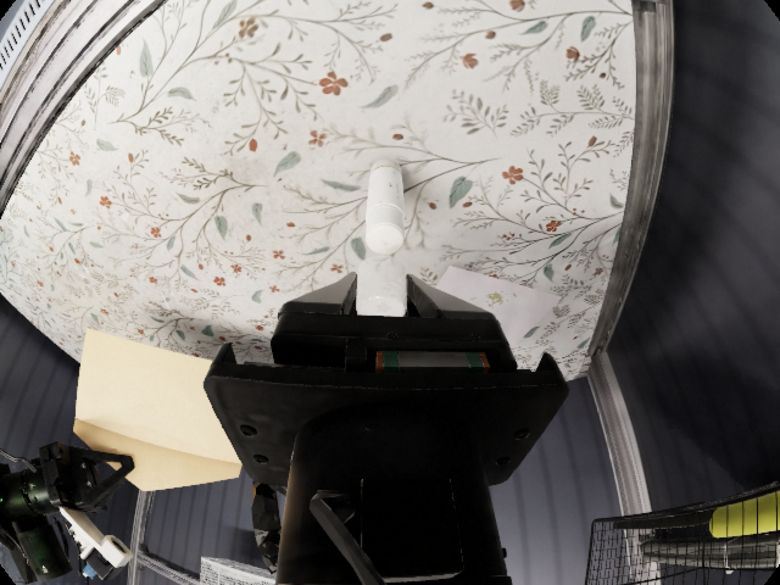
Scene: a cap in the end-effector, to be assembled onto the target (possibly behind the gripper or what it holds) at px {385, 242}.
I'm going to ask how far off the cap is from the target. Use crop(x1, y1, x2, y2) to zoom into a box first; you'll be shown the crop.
crop(320, 200, 450, 330)
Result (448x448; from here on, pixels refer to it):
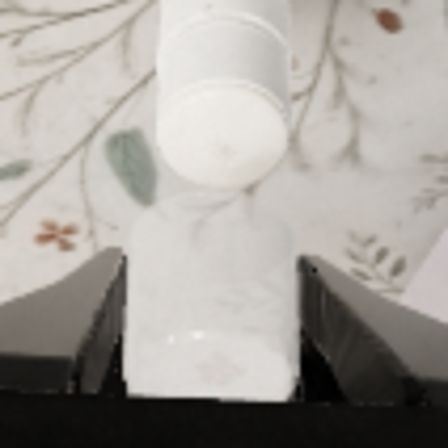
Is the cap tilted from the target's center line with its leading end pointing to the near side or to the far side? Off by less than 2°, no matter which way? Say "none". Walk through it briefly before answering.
If it were straight, the cap would be seen about 44° from end-on
It's seen about 54° from end-on
Its rear end leans 54 - 44 = 10° to the far side, so its leading end points to the near side
Answer: Near side
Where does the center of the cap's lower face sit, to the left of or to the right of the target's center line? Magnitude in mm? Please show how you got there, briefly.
Leading end at (213, 241), target at (224, 147)
Gap along the axis ≈ 22.5 mm
Pushed straight on, it lands at (214, 150)
Its miss has a component of 9.4 px left
Scale that way ≈ 5.91 px/mm
Offset = 9.4 / 5.91 = 1.6 mm
Answer: Left, 1.6 mm
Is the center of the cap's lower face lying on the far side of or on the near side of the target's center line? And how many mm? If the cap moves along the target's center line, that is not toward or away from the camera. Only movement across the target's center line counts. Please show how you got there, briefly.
Leading end at (213, 241), target at (224, 147)
Gap along the axis ≈ 22.5 mm
Pushed straight on, it lands at (214, 150)
Its miss has a component of 2.6 px to the far side
Scale that way ≈ 4.51 px/mm
Offset = 2.6 / 4.51 = 0.6 mm
Answer: Far side, 0.6 mm
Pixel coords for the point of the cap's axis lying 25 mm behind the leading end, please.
(210, 380)
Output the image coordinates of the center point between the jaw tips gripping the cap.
(209, 294)
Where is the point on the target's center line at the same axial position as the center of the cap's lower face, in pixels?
(223, 238)
